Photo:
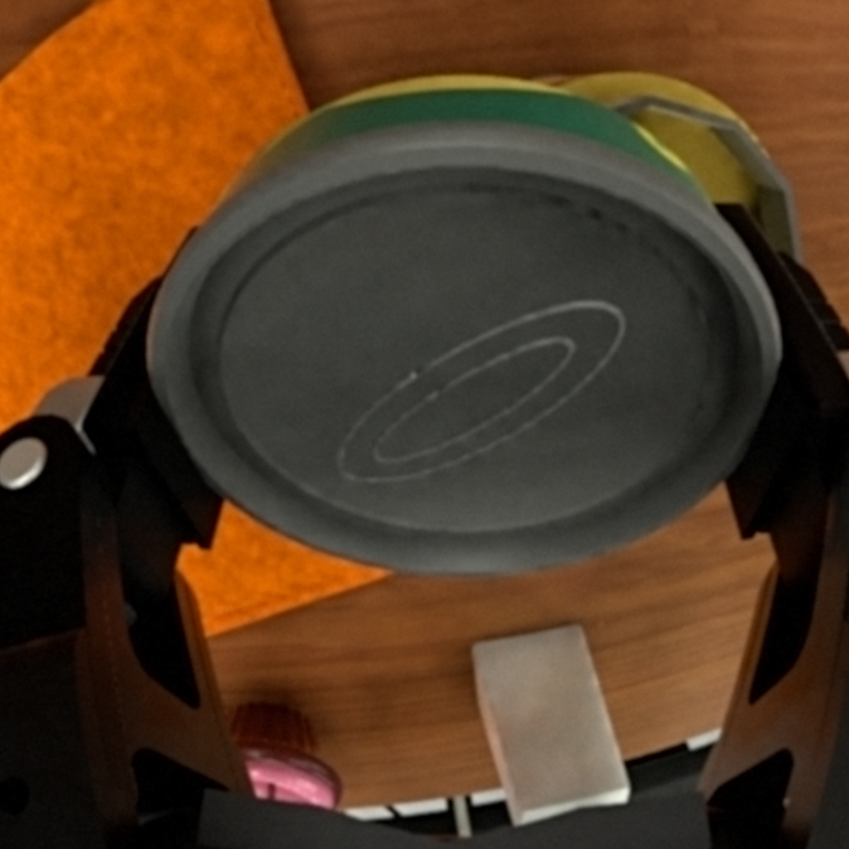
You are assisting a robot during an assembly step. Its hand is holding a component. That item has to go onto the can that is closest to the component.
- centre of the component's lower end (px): (463, 342)
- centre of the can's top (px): (653, 288)
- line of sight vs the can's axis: 30°
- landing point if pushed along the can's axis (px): (447, 299)
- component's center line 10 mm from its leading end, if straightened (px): (478, 379)
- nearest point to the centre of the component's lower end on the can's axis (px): (703, 325)
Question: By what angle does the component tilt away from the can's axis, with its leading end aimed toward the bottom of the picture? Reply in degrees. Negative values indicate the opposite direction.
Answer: -21
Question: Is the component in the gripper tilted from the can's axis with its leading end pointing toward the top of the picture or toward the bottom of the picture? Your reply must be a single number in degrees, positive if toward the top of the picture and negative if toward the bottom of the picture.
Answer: +21
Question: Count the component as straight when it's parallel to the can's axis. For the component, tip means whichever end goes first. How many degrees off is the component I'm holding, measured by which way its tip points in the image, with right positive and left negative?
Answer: 8°
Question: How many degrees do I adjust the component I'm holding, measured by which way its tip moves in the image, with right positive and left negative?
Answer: -8°
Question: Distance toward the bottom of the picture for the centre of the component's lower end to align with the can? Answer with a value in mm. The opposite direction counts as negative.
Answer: 0
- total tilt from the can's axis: 23°
